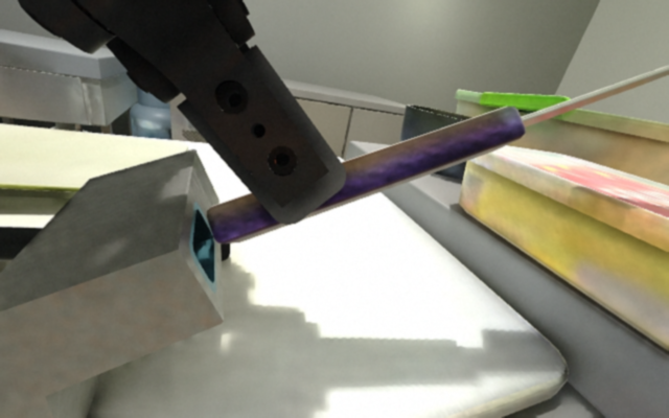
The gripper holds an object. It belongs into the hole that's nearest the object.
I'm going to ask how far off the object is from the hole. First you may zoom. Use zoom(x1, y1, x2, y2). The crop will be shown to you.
zoom(140, 40, 470, 370)
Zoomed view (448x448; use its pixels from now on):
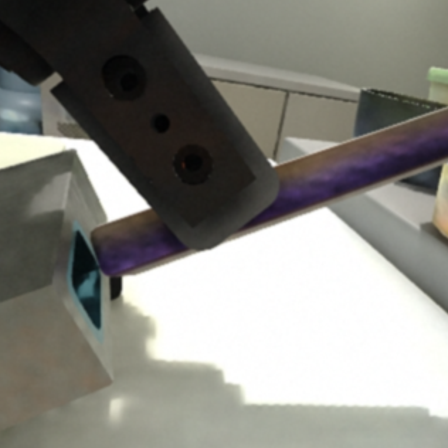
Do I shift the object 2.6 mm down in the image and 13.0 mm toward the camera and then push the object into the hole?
No. Swing the object's rear end 6° away from the camera, pivoting on its leading end. Turn it 37° counterclockwise, as seen from its rear end. Then make that move, and push it straight in.
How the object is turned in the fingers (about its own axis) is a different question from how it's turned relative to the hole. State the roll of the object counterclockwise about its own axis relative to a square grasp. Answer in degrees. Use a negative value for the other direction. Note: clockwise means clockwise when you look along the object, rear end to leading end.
-19
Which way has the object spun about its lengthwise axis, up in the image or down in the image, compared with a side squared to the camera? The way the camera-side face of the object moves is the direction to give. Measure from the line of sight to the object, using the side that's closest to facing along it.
Up
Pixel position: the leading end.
[108, 256]
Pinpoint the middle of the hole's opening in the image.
[88, 276]
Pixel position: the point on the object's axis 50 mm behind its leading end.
[316, 182]
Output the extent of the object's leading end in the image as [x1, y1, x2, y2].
[83, 230, 128, 279]
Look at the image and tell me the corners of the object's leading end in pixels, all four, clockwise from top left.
[83, 230], [114, 237], [128, 276], [99, 279]
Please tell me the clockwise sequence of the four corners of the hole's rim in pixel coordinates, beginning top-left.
[76, 224], [100, 269], [100, 336], [70, 286]
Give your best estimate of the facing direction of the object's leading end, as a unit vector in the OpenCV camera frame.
[-0.94, 0.34, -0.09]
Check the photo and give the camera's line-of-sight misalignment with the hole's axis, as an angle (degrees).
77°
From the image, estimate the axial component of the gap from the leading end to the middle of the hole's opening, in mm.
2.3 mm
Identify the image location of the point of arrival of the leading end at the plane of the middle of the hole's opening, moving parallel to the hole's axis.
[97, 259]
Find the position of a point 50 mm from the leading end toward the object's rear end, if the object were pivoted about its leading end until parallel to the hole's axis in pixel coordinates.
[309, 186]
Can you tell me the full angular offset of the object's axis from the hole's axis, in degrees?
6°
